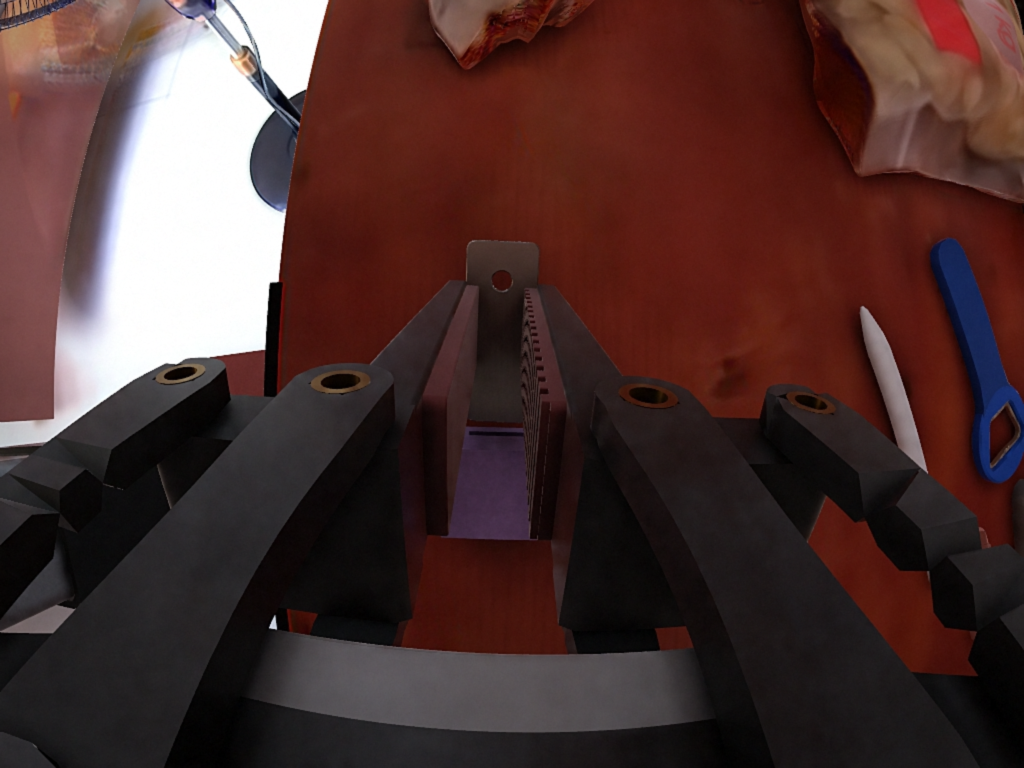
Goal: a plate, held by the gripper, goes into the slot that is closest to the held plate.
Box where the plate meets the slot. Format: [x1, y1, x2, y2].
[350, 180, 660, 490]
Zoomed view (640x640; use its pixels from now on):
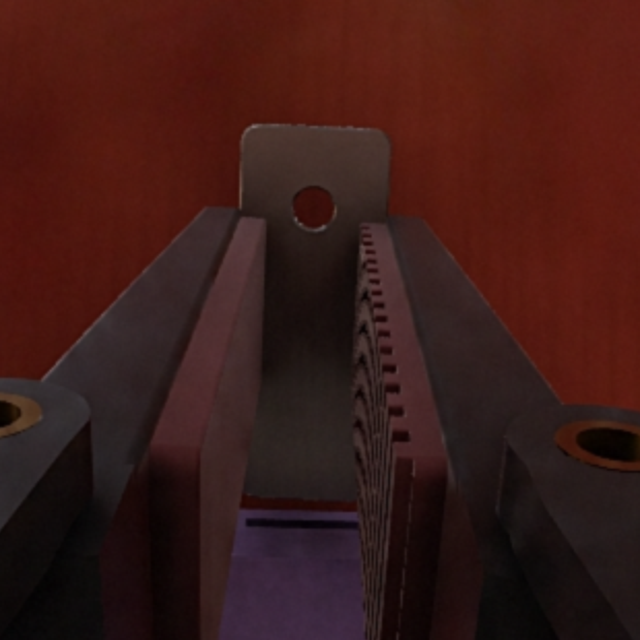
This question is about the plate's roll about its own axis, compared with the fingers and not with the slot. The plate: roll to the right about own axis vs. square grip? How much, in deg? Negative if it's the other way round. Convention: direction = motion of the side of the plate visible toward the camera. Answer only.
-1.4
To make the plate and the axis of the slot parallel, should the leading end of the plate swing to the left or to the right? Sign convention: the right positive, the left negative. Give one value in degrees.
+0.9
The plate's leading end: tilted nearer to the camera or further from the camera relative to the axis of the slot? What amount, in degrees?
0.1 degrees further
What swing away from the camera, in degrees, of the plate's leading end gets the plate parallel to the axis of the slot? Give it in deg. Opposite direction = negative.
-0.1
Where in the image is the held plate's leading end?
x=302, y=498
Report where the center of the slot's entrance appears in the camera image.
x=317, y=524
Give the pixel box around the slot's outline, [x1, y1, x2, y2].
[244, 518, 390, 530]
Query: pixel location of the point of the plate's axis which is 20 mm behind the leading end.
x=307, y=351
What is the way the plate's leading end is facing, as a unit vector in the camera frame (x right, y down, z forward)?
[-0.04, 0.94, 0.32]
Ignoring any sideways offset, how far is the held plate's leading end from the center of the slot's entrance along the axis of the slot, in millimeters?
4 mm
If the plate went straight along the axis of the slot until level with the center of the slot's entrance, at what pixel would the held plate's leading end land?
x=301, y=524
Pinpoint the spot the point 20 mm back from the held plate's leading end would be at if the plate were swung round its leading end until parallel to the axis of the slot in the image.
x=305, y=351
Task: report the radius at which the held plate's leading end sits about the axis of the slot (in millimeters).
2
